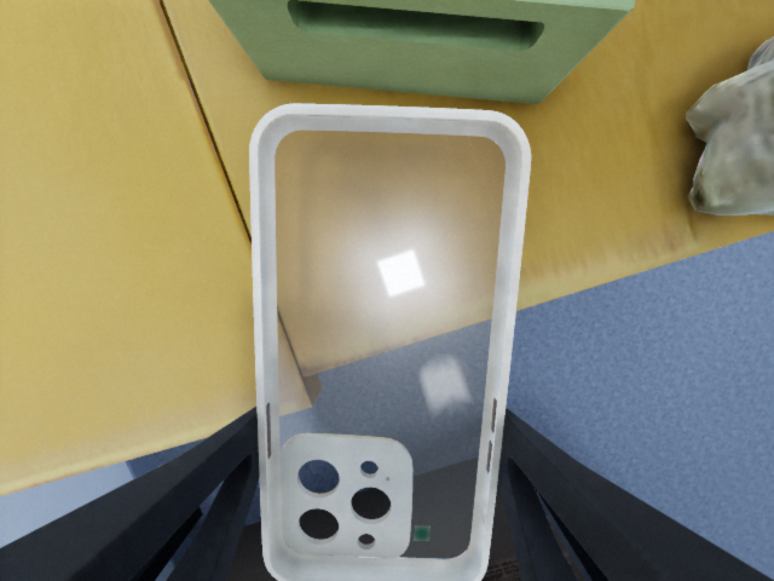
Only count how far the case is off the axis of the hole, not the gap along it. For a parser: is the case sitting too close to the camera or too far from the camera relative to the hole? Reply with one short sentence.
It is too close to the camera.

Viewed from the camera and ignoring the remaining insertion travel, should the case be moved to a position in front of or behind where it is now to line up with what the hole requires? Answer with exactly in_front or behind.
behind

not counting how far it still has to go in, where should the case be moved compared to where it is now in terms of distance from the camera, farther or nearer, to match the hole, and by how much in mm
farther, 20.4 mm

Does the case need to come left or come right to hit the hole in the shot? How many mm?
Right, 4.7 mm

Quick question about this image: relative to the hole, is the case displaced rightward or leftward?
It's displaced leftward.

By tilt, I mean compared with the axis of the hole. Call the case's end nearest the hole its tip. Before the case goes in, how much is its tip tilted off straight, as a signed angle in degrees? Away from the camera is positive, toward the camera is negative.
-4°

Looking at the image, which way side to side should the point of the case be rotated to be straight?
Right

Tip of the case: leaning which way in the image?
Left
